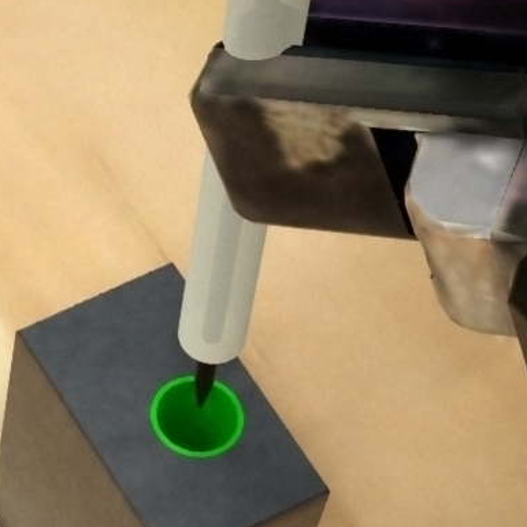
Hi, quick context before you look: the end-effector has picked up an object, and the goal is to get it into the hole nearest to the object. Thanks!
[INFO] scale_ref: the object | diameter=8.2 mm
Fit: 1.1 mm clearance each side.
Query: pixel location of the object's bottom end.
(200, 405)
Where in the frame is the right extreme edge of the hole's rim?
(237, 426)
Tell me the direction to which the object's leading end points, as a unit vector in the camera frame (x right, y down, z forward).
[-0.02, 0.52, 0.85]
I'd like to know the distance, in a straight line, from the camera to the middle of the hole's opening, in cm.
34.6 cm
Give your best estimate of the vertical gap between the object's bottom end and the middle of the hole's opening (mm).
2.3 mm
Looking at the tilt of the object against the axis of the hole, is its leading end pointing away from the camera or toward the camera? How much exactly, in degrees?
Toward, 0.7 degrees
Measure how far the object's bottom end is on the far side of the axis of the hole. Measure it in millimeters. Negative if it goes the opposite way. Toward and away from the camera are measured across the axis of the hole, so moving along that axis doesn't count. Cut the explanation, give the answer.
0.3
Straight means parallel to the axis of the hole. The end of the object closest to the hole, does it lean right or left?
It leans right.
